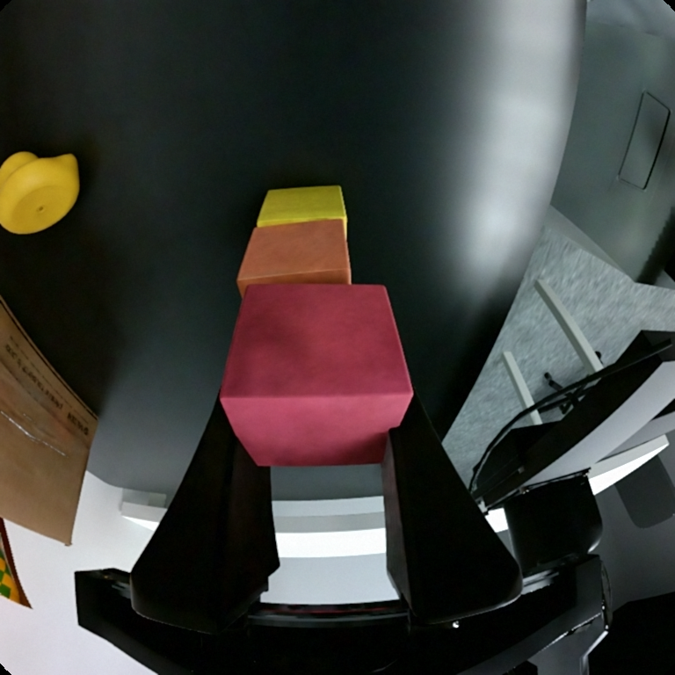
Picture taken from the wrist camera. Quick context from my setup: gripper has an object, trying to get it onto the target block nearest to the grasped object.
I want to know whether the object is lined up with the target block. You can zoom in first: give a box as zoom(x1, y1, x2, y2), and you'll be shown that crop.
zoom(190, 170, 520, 500)
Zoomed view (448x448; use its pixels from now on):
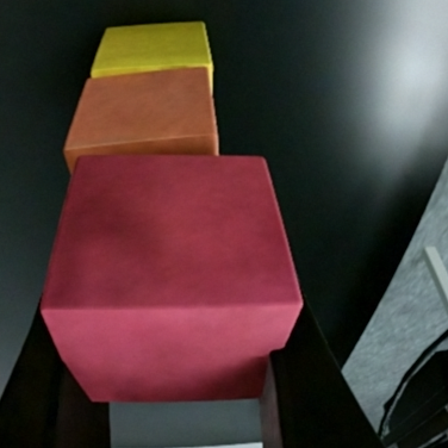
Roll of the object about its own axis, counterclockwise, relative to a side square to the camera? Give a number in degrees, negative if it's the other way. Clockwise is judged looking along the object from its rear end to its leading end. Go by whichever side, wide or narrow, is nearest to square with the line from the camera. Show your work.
Across its leading end, its midline runs from (86,217) to (253,218)
Square to the camera, that would run from (86,217) to (253,217)
So it's rolled about 0°
So: 0
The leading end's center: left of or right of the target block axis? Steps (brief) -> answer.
Leading end at (170,217), target block at (148,200)
Gap along the axis ≈ 11.1 mm
Pushed straight on, it lands at (169,183)
Its miss has a component of 20.5 px right
Scale that way ≈ 4.2 px/mm
Offset = 20.5 / 4.2 = 4.9 mm
So: Right
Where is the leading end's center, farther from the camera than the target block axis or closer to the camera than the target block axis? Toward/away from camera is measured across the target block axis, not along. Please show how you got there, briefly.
Leading end at (170,217), target block at (148,200)
Gap along the axis ≈ 11.1 mm
Pushed straight on, it lands at (169,183)
Its miss has a component of 17.0 px closer to the camera
Scale that way ≈ 3.12 px/mm
Offset = 17.0 / 3.12 = 5.4 mm
So: Closer
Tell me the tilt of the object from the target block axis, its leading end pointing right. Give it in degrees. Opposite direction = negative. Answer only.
0
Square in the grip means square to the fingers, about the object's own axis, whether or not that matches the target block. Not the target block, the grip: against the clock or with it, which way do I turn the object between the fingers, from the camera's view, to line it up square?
against
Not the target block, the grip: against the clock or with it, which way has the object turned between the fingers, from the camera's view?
with
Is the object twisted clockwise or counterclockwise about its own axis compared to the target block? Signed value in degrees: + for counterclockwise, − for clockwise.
-7
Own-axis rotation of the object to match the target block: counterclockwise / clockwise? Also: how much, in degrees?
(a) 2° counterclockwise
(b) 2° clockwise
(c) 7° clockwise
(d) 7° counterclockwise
d
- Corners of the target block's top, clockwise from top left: (60,149), (218,133), (223,242), (96,252)
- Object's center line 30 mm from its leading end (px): (170,341)
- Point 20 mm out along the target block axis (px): (146,265)
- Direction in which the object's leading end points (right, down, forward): [-0.05, -0.72, 0.69]
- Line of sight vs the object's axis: 45°
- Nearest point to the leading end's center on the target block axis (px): (147,234)
